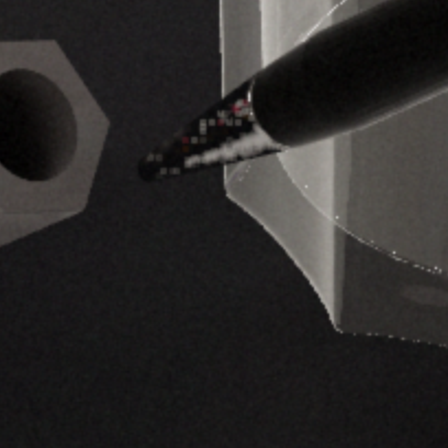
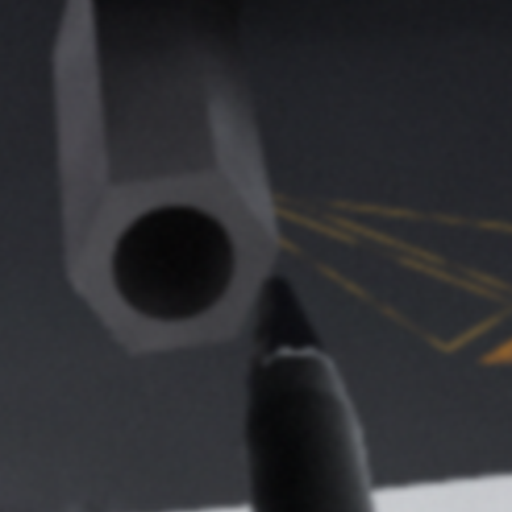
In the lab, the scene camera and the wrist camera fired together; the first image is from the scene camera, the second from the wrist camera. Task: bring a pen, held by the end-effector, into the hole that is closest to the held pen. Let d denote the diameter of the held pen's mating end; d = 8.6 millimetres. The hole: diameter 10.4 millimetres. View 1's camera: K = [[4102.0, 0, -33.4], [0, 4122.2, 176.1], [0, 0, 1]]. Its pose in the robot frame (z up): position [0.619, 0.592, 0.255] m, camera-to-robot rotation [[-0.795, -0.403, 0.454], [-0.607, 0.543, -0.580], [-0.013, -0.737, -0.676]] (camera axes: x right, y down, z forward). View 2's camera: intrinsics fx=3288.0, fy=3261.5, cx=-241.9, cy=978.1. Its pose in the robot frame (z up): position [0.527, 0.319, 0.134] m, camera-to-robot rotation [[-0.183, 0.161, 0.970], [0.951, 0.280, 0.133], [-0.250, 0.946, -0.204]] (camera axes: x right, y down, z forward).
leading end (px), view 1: (146, 170)
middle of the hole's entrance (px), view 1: (29, 125)
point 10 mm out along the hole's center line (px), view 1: (92, 95)
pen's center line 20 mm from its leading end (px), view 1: (285, 106)
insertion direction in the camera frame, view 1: [-0.54, 0.25, 0.80]
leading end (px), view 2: (275, 288)
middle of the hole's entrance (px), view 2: (173, 263)
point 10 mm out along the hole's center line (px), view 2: (179, 310)
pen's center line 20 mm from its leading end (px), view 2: (293, 395)
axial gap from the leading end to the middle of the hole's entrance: 17 mm
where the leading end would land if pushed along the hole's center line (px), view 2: (260, 211)
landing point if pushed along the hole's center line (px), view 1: (38, 217)
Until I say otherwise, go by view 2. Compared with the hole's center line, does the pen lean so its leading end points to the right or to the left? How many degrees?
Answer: 1 deg right
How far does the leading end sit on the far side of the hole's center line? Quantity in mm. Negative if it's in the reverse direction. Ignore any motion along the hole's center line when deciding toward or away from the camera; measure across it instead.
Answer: -3
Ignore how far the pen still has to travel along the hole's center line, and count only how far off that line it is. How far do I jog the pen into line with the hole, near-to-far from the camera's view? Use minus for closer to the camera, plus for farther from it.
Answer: +3 mm
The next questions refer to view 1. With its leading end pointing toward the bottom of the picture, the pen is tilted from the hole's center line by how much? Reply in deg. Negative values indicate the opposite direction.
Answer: 1
